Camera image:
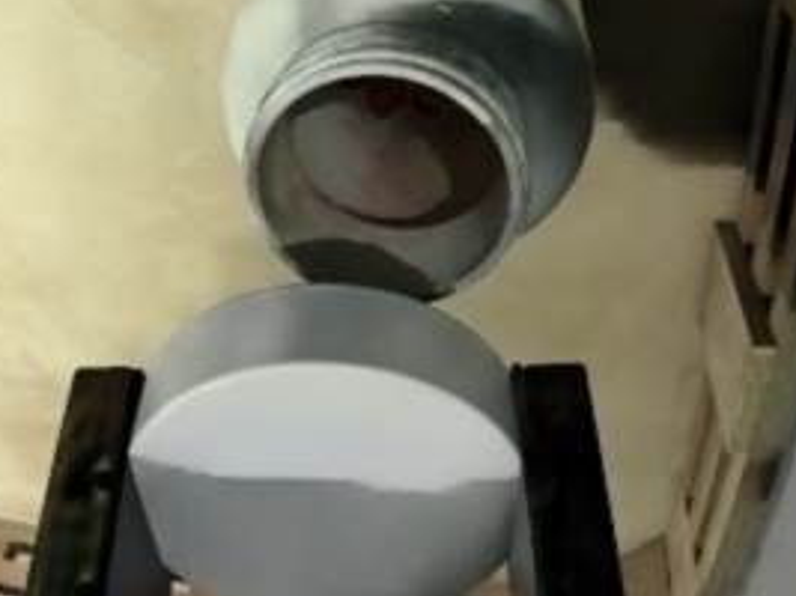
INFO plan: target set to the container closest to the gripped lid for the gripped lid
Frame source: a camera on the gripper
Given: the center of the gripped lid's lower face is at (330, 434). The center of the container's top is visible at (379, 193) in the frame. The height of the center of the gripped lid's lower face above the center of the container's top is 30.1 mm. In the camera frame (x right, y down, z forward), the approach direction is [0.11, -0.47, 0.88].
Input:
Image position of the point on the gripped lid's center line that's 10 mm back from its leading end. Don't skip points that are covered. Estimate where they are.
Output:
(326, 507)
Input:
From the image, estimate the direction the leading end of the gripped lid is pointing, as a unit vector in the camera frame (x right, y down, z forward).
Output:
[-0.03, -0.49, 0.87]
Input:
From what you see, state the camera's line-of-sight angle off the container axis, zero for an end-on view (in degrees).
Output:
31.0
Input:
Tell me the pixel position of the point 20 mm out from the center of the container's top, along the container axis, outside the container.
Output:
(353, 287)
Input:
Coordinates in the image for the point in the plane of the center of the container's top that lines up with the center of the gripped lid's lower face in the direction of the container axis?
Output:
(371, 271)
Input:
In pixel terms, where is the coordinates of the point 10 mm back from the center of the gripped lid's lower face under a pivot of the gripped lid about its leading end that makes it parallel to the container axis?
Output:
(312, 505)
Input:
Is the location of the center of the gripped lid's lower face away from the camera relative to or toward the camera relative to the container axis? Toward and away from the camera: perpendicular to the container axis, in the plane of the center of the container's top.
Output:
Away
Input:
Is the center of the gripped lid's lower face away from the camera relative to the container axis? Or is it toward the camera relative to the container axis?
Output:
Away
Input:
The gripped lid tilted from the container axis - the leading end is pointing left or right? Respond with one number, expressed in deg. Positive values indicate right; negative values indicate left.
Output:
-7.9
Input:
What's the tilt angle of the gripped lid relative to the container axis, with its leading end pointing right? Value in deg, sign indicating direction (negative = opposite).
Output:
-7.9
